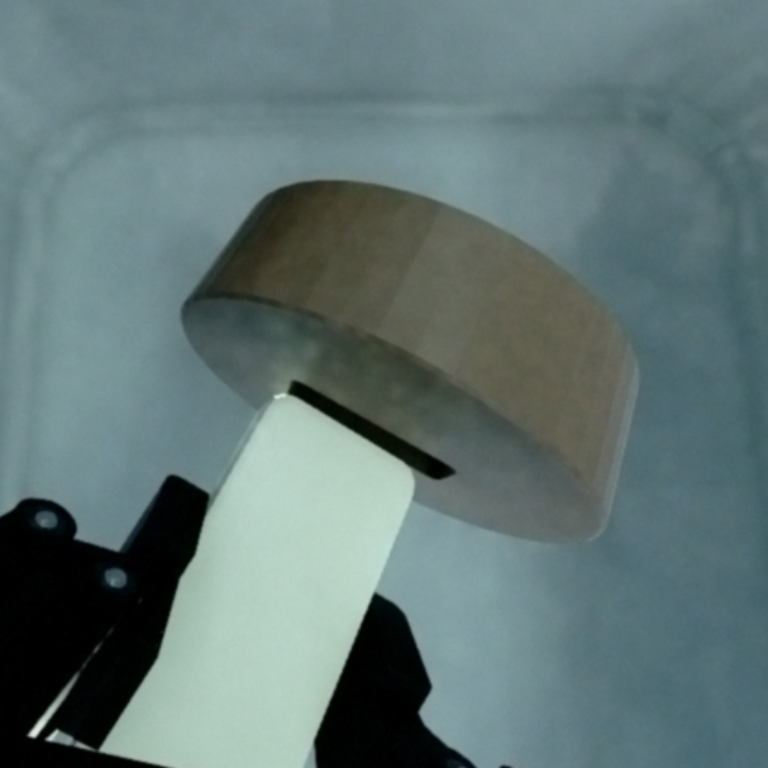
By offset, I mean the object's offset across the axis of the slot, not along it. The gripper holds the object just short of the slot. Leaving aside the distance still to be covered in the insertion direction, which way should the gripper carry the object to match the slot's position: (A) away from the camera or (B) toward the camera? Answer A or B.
B
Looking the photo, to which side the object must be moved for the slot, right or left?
Right
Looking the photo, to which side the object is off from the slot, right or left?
Left
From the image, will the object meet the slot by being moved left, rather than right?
No
